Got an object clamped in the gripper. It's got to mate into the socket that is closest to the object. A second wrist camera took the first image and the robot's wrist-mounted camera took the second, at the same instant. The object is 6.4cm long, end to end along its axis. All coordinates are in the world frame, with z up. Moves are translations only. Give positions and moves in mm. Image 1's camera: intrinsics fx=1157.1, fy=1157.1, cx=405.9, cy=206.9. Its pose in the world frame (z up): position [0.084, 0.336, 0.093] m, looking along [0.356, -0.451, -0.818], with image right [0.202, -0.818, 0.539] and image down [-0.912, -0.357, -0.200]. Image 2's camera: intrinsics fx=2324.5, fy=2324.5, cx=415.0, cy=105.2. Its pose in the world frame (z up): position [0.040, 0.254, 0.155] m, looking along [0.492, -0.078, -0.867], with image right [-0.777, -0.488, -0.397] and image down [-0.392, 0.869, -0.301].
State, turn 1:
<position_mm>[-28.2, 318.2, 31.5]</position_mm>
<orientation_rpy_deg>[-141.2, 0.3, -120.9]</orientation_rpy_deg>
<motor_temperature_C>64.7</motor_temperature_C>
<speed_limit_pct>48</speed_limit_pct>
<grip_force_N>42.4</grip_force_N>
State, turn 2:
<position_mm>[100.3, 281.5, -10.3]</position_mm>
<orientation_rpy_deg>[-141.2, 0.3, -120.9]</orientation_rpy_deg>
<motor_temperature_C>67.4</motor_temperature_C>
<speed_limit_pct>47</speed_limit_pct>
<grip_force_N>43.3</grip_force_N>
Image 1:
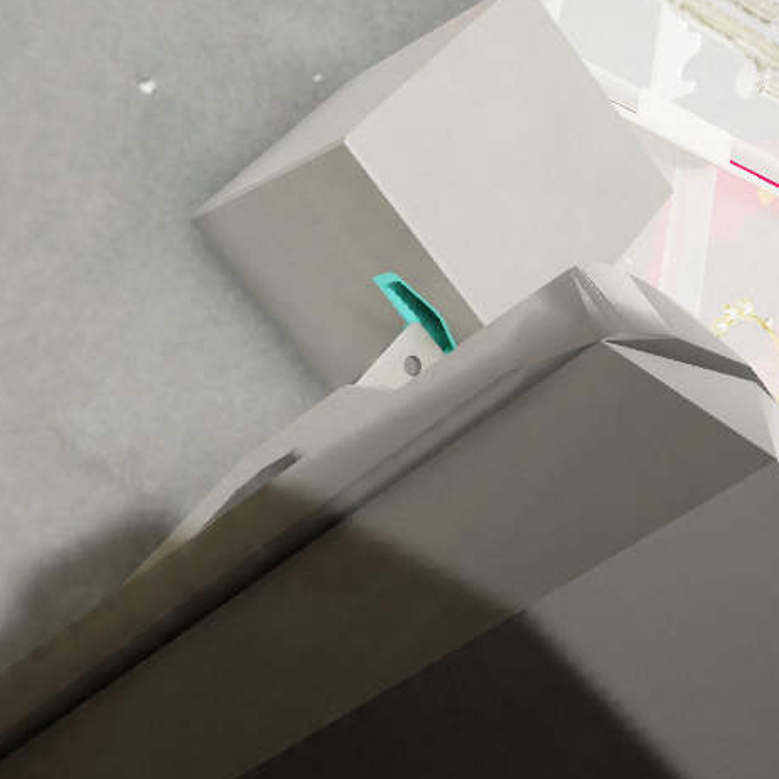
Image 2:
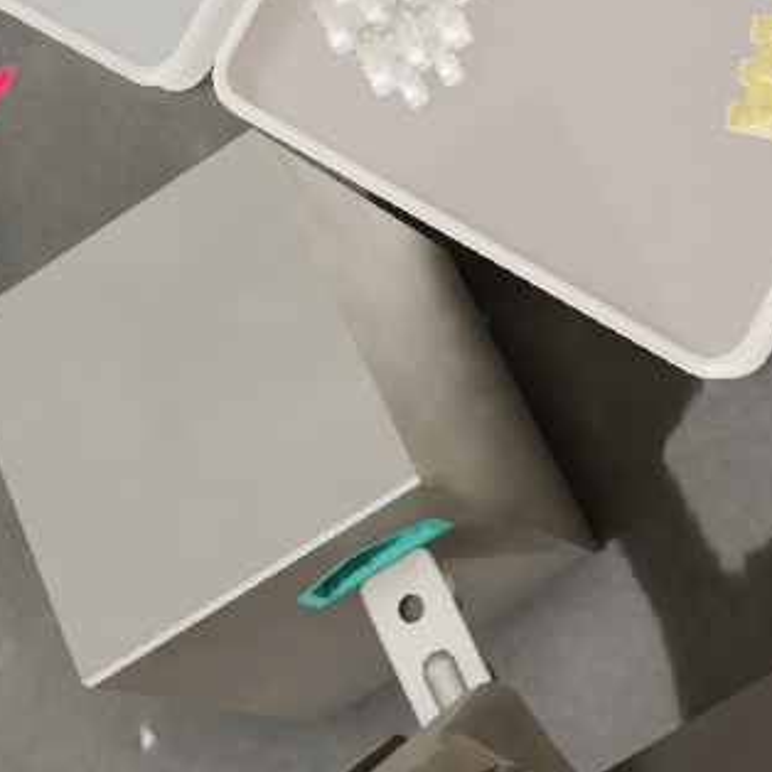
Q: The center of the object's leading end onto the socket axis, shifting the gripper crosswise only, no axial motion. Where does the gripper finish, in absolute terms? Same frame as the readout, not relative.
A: [101.4, 283.3, -11.4]
